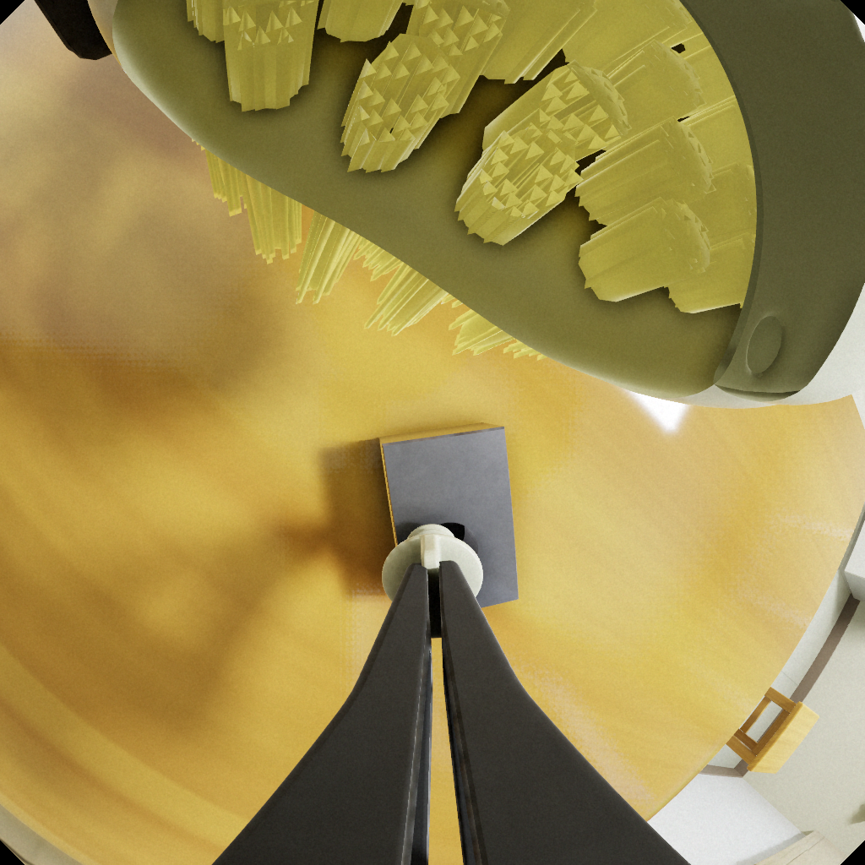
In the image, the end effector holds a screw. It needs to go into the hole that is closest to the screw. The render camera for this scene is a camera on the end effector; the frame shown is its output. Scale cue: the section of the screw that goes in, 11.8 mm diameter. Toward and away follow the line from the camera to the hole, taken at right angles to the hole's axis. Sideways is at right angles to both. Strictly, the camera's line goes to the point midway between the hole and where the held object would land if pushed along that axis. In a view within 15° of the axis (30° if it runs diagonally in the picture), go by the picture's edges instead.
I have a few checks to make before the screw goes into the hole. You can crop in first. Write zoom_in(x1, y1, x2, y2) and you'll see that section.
zoom_in(350, 450, 510, 610)
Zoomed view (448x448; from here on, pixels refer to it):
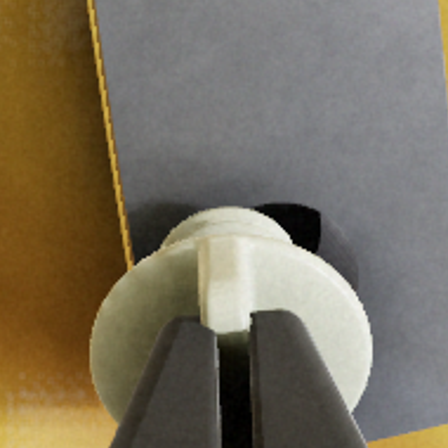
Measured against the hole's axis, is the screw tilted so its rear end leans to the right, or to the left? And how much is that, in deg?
left, 10°
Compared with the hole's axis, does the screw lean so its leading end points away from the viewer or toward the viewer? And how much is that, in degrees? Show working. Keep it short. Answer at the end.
Leading end at (228, 261)
20 mm back along its center line: (236, 399)
If it were straight, that would be at (275, 359)
The difference has a component of 20.9 px away from the viewer
At about 13.0 px/mm, that's 20.9 / 13.0 = 1.6 mm
Its rear end leans asin(1.6 / 20) = 5° that way, so its leading end points toward the viewer
Final answer: toward, 5°
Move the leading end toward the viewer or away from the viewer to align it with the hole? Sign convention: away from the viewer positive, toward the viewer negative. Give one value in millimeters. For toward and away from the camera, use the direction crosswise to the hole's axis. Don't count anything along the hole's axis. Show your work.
Leading end at (228, 261), hole at (276, 283)
Gap along the axis ≈ 2.8 mm
Pushed straight in, it lands at (223, 250)
Its miss has a component of 53.6 px toward the viewer
Scale that way ≈ 10.66 px/mm
Offset = 53.6 / 10.66 = 5.0 mm
Final answer: 5.0
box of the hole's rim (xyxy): [192, 202, 358, 360]
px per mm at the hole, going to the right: 11.5
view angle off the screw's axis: 28°
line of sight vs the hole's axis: 24°
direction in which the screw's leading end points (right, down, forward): [-0.03, -0.22, 0.97]
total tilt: 11°
